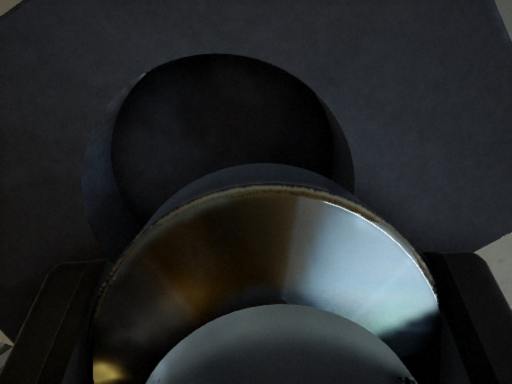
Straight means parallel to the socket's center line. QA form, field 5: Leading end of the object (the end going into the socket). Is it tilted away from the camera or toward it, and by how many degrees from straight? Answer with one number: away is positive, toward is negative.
10°
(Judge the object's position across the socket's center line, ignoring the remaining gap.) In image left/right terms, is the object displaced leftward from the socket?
No
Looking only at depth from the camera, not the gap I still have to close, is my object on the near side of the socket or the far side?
It's on the far side.
